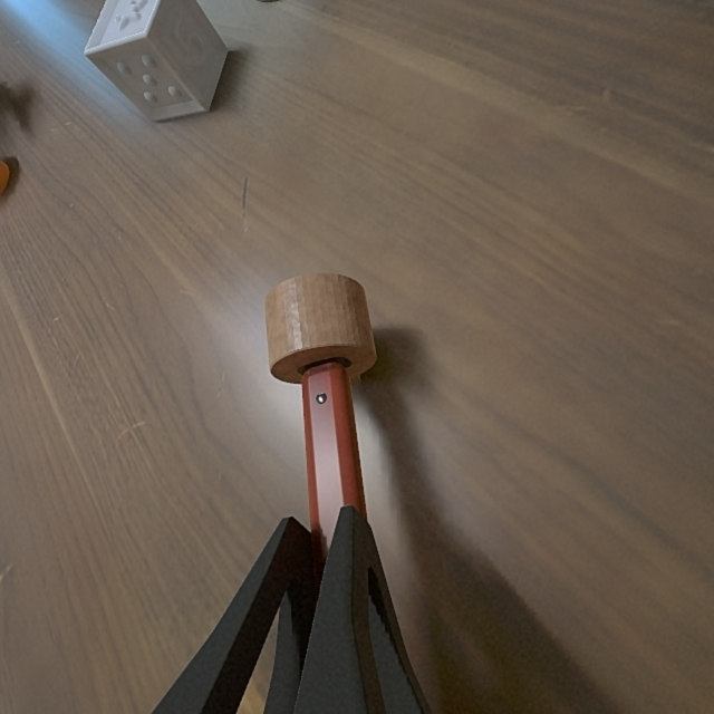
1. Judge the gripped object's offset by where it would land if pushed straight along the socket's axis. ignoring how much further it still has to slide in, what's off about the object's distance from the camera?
it's too close

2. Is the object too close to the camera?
Yes.

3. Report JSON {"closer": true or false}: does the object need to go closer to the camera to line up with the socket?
{"closer": false}

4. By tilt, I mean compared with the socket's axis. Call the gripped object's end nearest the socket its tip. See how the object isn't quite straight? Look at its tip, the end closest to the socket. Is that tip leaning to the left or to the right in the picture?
Right

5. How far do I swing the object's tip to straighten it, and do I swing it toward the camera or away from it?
6°, toward the camera

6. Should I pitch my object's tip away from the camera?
No.

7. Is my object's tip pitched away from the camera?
Yes.
